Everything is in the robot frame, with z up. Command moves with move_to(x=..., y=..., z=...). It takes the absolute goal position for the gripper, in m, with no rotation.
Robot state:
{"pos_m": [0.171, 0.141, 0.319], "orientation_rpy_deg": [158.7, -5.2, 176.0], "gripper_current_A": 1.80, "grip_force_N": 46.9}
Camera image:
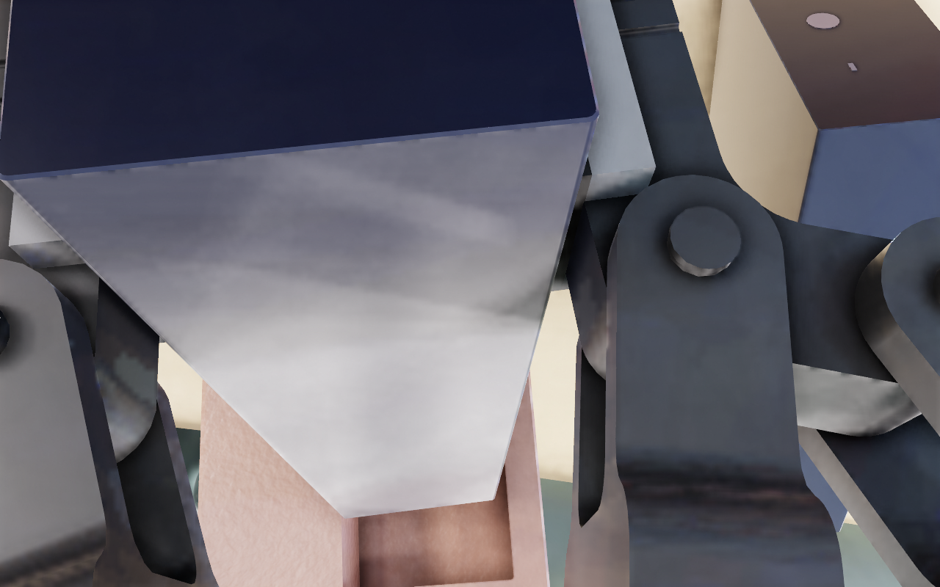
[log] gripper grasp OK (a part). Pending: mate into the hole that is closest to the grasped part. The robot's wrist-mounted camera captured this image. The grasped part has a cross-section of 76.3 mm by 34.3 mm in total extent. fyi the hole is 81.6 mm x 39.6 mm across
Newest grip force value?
46.9 N
